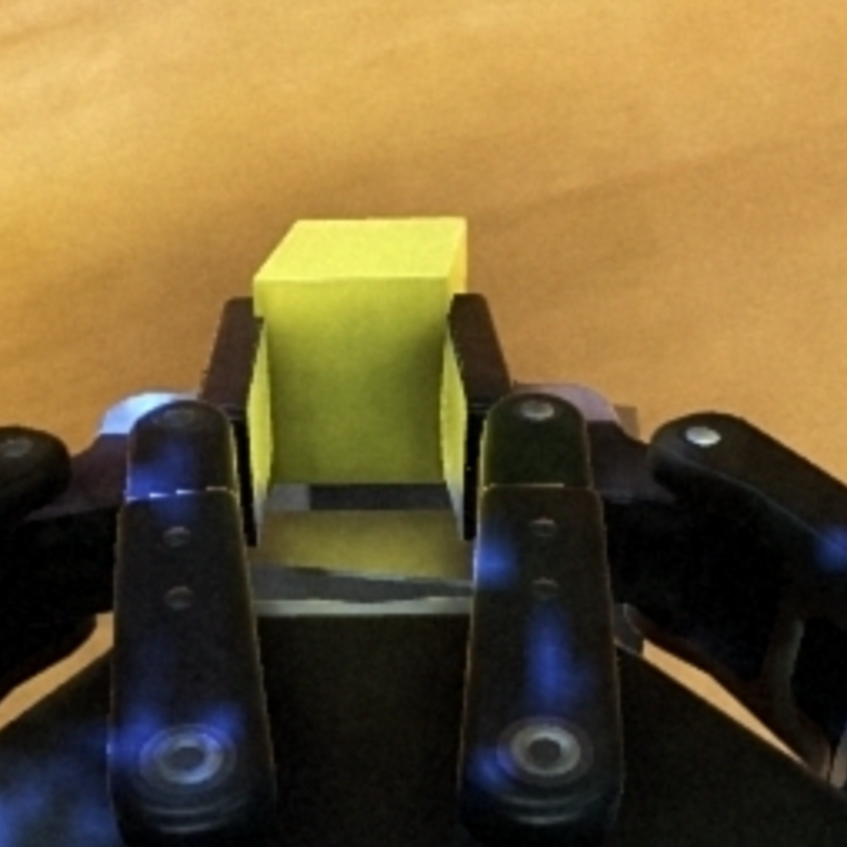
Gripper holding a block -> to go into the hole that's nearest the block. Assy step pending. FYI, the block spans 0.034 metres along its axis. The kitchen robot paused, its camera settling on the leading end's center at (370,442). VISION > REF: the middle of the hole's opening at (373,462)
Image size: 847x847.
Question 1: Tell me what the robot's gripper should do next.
It's lined up and straight, so push it straight in.
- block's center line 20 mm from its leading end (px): (368,329)
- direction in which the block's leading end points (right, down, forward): [0.05, 0.90, 0.44]
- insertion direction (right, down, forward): [0.06, 0.90, 0.44]
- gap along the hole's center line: 3.8 mm
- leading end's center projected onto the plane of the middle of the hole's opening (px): (371,462)
